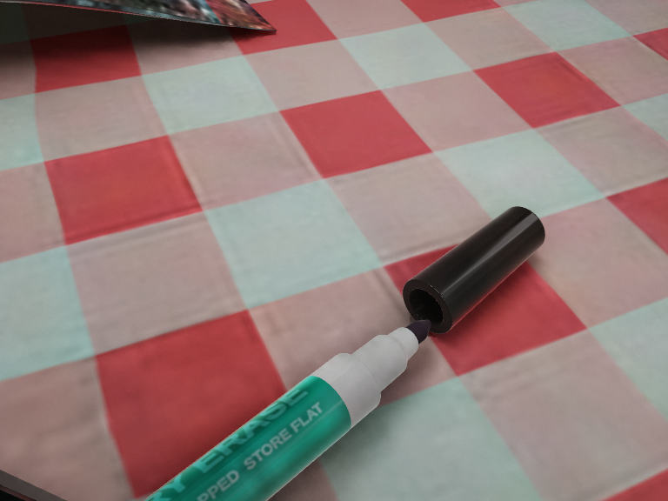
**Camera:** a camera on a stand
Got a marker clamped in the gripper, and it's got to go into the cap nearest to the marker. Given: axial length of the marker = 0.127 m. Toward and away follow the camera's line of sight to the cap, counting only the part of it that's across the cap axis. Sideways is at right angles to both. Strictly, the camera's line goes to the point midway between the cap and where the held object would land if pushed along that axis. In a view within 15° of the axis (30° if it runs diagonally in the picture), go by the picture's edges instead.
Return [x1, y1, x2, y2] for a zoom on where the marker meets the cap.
[350, 270, 500, 420]
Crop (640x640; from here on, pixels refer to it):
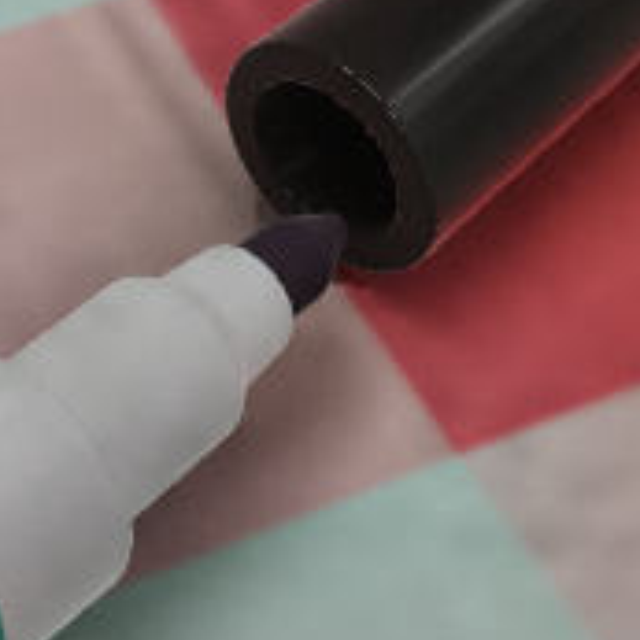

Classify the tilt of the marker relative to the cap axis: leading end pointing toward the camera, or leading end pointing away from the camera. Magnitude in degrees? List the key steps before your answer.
Leading end at (338, 223)
20 mm back along its center line: (111, 406)
If it were straight, that would be at (104, 417)
The difference has a component of 11.3 px toward the camera
At about 8.46 px/mm, that's 11.3 / 8.46 = 1.3 mm
Its back end leans asin(1.3 / 20) = 4° that way, so its leading end points away from the camera
=> away, 4 deg

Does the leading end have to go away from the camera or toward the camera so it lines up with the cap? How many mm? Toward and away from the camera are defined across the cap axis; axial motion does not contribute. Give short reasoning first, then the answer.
Leading end at (338, 223), cap at (324, 161)
Gap along the axis ≈ 4.2 mm
Pushed straight in, it lands at (384, 185)
Its miss has a component of 30.3 px toward the camera
Scale that way ≈ 9.39 px/mm
Offset = 30.3 / 9.39 = 3.2 mm
=> away, 3.2 mm
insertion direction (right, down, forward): [0.71, -0.48, 0.51]
